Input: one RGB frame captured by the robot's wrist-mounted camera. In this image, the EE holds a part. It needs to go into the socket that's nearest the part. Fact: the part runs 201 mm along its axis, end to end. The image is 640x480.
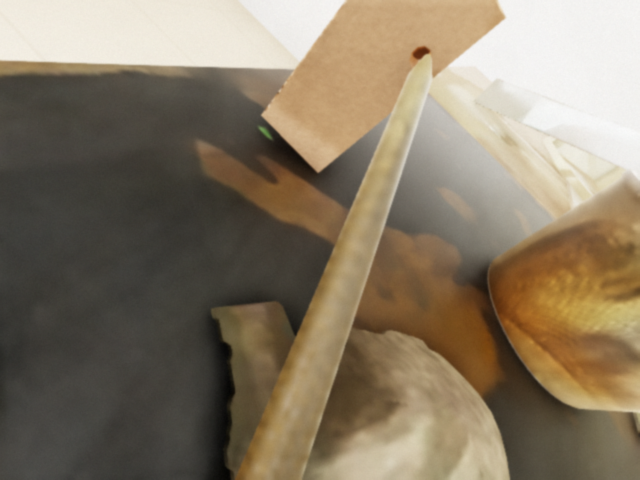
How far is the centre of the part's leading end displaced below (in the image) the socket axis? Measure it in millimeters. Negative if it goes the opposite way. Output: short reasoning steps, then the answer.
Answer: Leading end at (427, 57), socket at (420, 58)
Gap along the axis ≈ 30.2 mm
Pushed straight in, it lands at (428, 37)
Its miss has a component of 22.1 px up in the image
Scale that way ≈ 3.6 px/mm
Offset = 22.1 / 3.6 = 6.1 mm
Final answer: -6.1
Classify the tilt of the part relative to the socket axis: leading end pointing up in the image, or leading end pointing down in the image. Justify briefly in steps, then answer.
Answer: Leading end at (427, 57)
50 mm back along its center line: (378, 191)
If it were straight, that would be at (423, 142)
The difference has a component of 59.5 px down in the image
At about 5.94 px/mm, that's 59.5 / 5.94 = 10.0 mm
Its back end leans asin(10.0 / 50) = 12° that way, so its leading end points up in the image
Final answer: Up
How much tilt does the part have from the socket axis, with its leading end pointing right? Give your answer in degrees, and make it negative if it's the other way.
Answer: 5
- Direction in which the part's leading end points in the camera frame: [0.37, -0.80, 0.48]
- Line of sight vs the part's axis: 22°
